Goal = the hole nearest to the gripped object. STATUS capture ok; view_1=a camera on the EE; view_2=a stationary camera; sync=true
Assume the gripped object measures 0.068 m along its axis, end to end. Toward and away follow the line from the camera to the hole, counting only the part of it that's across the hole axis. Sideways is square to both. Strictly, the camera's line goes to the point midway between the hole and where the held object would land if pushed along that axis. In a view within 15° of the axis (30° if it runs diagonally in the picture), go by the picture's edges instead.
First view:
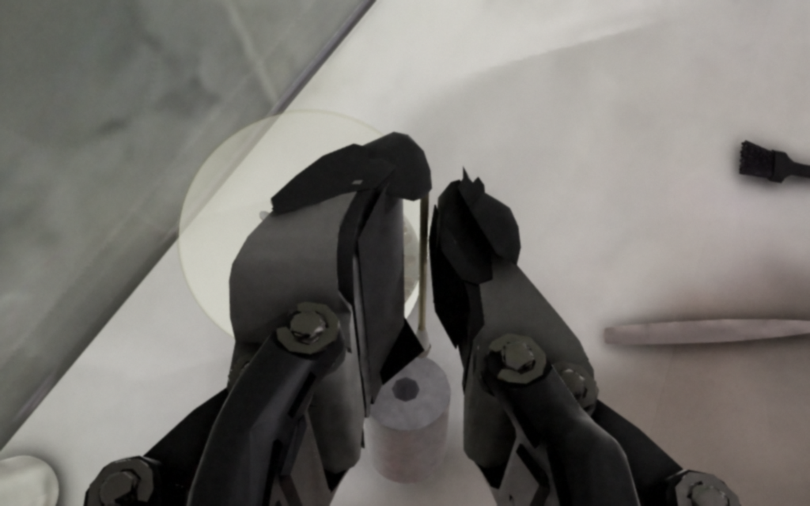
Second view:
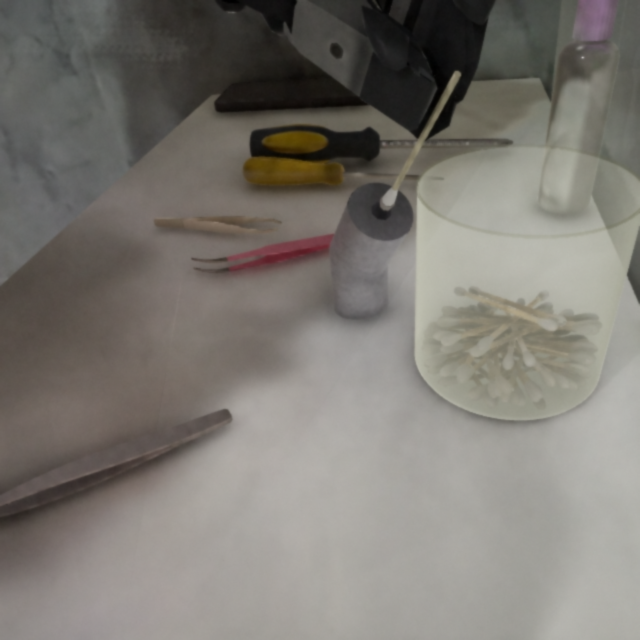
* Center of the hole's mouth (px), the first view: (405, 389)
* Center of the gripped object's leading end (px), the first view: (421, 355)
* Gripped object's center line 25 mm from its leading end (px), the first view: (422, 300)
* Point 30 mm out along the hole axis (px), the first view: (404, 330)
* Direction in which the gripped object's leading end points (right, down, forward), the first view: [0.01, 0.72, 0.70]
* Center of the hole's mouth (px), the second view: (381, 211)
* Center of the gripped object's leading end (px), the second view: (384, 207)
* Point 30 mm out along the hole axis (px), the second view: (404, 165)
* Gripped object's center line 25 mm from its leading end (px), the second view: (405, 168)
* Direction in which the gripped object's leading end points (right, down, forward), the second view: [-0.19, 0.36, 0.91]
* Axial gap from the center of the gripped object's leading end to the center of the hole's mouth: 12 mm
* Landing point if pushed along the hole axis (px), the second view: (375, 223)
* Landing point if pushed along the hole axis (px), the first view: (420, 376)

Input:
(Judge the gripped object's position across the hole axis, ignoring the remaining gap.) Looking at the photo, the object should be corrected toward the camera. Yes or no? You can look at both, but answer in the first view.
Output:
Yes

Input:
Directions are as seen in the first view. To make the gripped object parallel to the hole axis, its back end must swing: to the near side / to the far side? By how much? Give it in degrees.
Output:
Near side, 1°

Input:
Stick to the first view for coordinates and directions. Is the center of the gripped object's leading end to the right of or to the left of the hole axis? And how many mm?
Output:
Right, 5 mm

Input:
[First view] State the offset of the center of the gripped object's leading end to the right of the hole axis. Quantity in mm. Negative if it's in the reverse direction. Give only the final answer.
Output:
5
